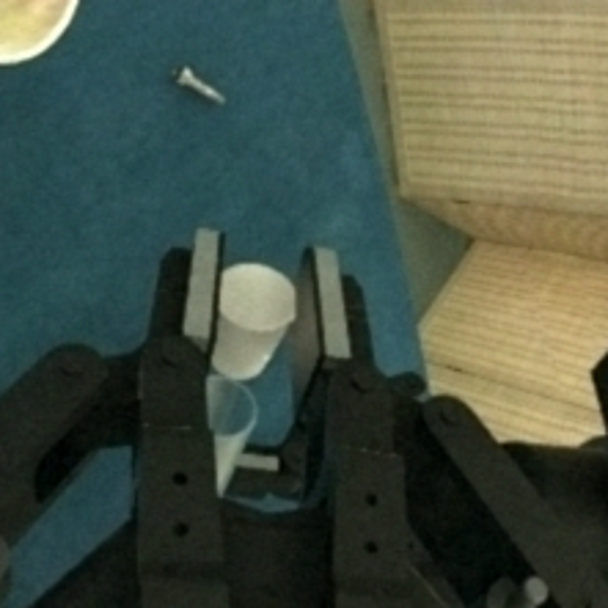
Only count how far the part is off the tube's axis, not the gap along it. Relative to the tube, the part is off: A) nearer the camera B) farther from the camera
B
